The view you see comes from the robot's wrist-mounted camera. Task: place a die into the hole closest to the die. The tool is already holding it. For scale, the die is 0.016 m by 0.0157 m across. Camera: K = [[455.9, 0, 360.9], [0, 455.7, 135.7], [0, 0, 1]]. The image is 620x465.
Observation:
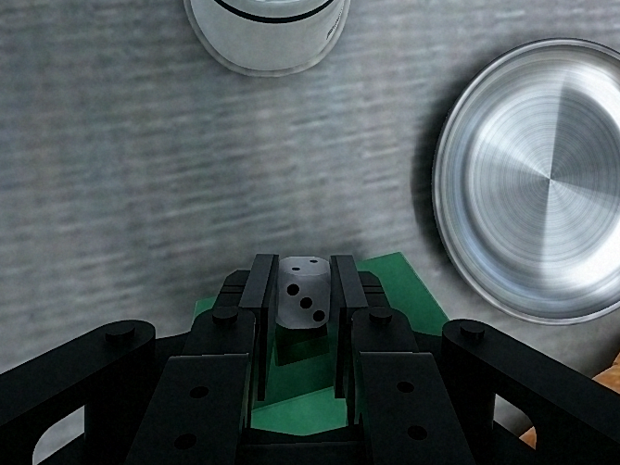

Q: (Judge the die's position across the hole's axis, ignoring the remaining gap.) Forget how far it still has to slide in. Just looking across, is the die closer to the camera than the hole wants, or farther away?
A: closer
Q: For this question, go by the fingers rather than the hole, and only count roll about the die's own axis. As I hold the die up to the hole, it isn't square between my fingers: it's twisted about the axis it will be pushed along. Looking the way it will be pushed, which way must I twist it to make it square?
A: Clockwise
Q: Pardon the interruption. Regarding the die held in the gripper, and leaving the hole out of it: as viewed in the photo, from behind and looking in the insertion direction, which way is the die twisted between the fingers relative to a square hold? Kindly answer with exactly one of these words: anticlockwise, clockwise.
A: anticlockwise
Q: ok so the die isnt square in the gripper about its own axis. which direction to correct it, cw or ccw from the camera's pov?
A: cw
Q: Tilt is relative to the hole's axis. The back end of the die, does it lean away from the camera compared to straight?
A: Yes
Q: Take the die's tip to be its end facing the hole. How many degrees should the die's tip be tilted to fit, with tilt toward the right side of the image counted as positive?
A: 14.2°
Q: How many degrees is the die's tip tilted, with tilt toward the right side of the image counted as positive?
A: -14.2°
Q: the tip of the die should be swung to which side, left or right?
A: right
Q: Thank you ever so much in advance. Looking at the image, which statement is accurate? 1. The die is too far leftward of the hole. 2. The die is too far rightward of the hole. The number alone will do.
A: 1
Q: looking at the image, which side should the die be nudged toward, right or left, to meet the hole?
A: right
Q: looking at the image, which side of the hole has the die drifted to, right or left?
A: left
